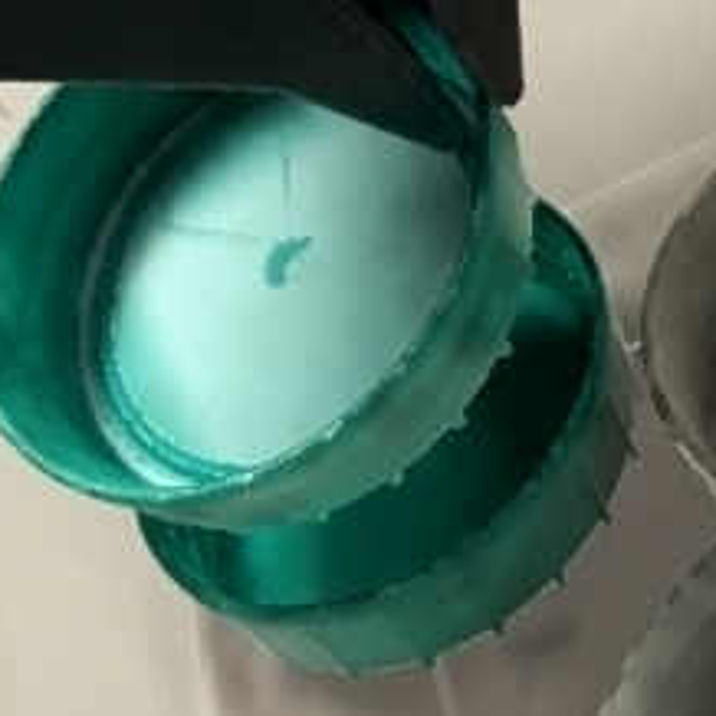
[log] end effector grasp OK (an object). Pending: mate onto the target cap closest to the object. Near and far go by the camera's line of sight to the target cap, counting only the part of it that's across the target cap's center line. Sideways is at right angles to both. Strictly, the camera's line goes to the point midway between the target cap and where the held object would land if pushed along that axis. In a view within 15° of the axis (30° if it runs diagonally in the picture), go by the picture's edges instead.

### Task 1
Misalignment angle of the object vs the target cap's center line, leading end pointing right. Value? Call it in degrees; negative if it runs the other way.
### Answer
+9
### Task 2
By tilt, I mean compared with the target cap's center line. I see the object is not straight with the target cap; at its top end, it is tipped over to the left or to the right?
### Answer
It is tipped to the left.
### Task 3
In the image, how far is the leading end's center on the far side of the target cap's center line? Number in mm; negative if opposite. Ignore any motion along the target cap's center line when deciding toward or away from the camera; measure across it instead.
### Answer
+0.2
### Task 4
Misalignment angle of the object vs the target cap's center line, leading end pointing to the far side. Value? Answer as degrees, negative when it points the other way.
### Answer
+15
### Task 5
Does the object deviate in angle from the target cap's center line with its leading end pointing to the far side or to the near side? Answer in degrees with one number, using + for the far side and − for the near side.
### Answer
+15
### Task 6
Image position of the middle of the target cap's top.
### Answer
(365, 371)
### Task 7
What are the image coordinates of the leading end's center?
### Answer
(295, 271)
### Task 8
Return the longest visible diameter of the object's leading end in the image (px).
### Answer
538 px
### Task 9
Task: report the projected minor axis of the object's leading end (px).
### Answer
421 px
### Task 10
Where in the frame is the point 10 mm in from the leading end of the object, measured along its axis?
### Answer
(232, 217)
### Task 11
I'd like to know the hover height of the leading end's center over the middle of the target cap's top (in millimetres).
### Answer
12.6 mm
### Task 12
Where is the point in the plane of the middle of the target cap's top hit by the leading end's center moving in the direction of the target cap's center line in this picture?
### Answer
(363, 370)
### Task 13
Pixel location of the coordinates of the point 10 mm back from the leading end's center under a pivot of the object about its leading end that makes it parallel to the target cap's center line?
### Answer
(235, 183)
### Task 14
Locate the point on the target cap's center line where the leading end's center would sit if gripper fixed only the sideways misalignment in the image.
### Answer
(297, 272)
